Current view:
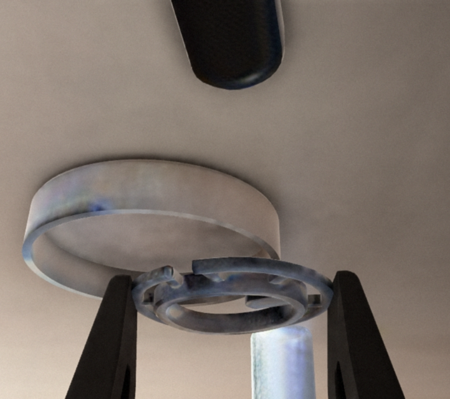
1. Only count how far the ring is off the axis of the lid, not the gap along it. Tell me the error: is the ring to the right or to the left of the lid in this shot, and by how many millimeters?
To the right, 14 millimeters
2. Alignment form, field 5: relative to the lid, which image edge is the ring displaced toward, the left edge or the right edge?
Right edge
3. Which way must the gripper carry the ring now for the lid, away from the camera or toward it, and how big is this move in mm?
Toward the camera, 3 mm.
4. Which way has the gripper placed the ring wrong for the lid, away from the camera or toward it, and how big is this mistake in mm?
Away from the camera, 3 mm.
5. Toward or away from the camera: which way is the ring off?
Away from the camera
